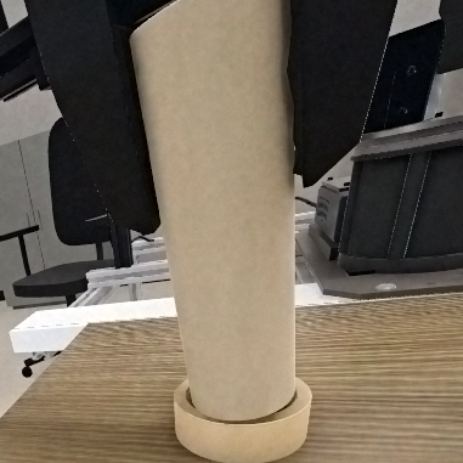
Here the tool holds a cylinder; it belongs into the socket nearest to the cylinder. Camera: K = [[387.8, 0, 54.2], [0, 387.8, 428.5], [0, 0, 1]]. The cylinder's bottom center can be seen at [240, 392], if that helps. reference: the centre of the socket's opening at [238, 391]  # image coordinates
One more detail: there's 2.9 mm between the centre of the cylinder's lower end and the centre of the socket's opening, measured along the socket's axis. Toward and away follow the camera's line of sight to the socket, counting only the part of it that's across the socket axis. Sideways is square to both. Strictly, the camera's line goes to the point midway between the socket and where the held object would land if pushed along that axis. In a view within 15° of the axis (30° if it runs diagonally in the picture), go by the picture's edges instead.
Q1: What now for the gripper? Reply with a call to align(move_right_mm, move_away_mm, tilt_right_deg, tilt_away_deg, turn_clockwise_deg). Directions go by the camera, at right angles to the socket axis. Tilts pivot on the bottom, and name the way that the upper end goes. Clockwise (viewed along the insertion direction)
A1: align(-0.6, 6.0, 6, 7, 0)
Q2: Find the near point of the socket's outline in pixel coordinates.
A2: [237, 417]
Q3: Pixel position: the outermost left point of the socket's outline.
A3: [185, 392]
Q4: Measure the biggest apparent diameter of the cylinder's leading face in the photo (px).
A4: 103
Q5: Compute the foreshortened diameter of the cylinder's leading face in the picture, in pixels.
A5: 53
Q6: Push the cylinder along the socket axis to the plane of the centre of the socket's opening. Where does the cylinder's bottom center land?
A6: [240, 400]
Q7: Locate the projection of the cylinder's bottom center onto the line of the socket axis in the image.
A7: [238, 383]
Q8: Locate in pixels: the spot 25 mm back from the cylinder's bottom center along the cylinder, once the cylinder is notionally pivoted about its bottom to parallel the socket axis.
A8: [243, 313]
